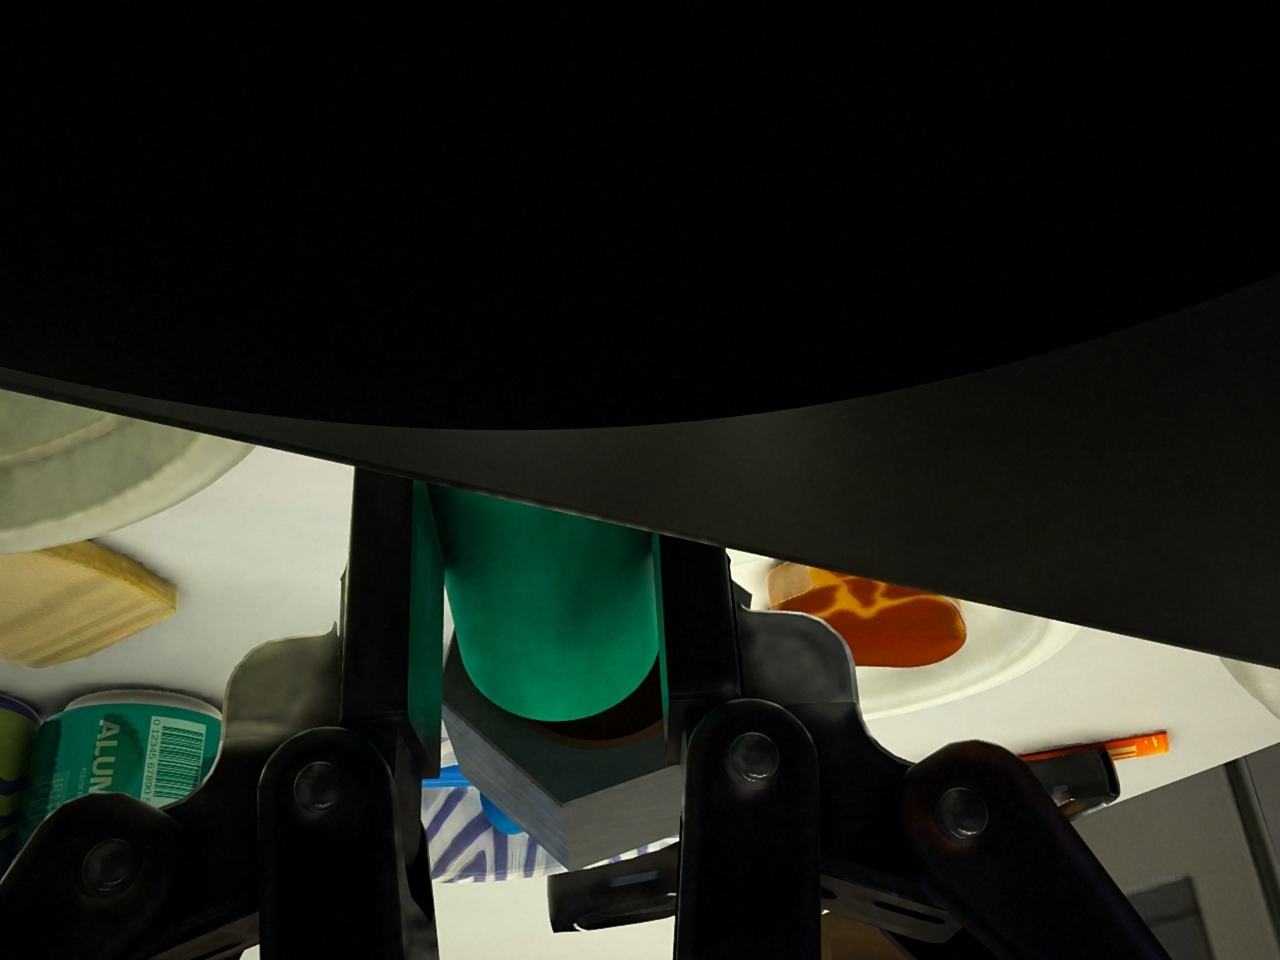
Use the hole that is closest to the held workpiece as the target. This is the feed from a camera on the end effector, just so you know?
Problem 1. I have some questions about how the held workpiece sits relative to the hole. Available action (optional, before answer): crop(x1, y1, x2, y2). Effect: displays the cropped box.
crop(340, 470, 810, 940)
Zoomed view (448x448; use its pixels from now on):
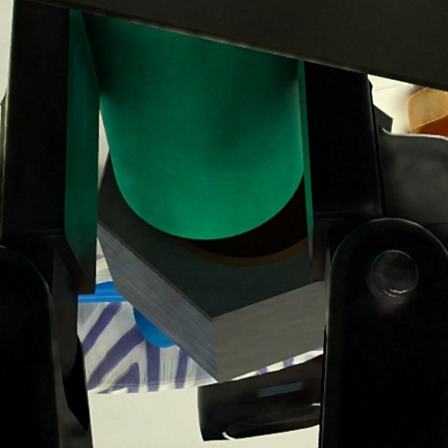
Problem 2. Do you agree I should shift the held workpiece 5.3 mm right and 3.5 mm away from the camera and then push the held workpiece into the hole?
Not yet. Swing the held workpiece's tail end 10° toward the camera, pivoting on its leading end. Then make that move, and slide it straight in.
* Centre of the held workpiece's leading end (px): (210,156)
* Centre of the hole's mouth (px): (245,164)
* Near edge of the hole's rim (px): (251,257)
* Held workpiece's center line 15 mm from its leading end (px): (203,96)
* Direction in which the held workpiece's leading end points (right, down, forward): [0.02, 0.64, 0.76]
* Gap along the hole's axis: 12.3 mm
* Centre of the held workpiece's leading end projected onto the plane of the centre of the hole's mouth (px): (213,187)
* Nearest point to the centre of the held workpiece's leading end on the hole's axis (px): (244,132)
